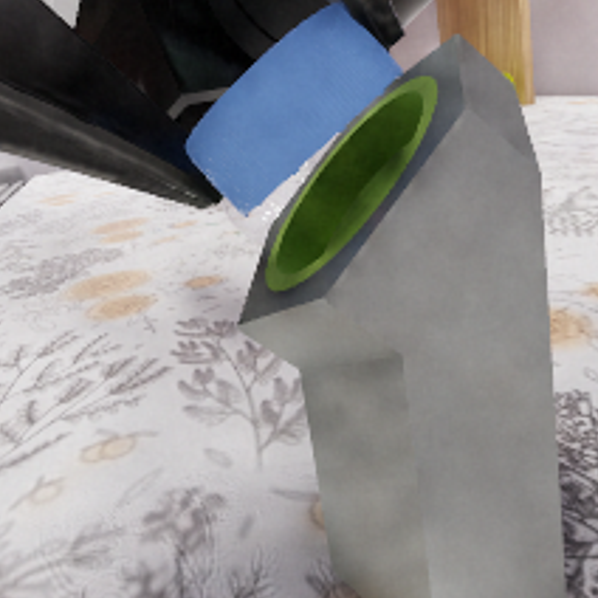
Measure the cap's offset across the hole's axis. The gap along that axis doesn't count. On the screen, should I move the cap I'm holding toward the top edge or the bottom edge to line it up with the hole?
bottom

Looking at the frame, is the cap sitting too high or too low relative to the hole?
Too high

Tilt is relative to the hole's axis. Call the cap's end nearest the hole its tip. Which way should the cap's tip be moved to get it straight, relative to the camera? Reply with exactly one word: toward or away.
away

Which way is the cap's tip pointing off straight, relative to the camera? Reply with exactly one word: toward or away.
toward

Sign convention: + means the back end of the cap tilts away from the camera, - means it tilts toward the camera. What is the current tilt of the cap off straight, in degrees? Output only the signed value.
+11

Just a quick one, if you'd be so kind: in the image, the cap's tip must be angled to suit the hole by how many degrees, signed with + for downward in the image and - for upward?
-10°

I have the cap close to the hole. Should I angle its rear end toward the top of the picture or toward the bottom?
Bottom
